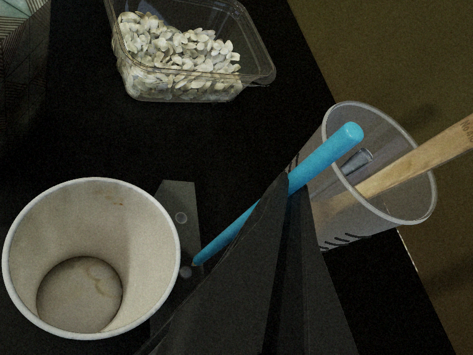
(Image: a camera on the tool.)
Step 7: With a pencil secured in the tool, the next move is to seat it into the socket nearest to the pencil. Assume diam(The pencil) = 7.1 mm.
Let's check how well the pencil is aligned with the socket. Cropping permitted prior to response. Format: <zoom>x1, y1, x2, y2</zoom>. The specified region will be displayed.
<zoom>140, 210, 240, 310</zoom>
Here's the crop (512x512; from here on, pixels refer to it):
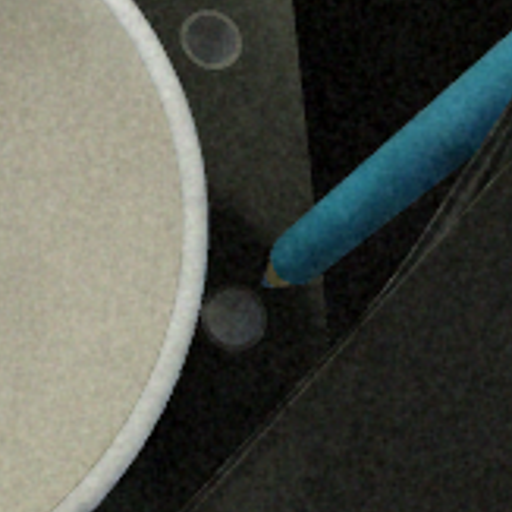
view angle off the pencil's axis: 21 degrees
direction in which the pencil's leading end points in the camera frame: [-0.38, 0.43, 0.82]
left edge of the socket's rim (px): [206, 313]
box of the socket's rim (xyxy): [206, 288, 260, 345]
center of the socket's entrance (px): [233, 316]

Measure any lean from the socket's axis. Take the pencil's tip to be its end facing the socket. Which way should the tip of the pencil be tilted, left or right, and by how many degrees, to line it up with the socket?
Left, 3 degrees

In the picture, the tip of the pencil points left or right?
right
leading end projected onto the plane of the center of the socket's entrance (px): [229, 316]
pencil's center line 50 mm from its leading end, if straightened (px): [408, 154]
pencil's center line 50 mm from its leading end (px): [387, 182]
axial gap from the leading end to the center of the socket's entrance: 16 mm
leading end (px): [265, 283]

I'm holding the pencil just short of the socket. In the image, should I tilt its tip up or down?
Down

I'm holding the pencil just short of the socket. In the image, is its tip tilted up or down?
Up

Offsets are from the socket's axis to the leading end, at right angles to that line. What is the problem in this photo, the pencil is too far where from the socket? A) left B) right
A
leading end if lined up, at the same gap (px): [270, 283]
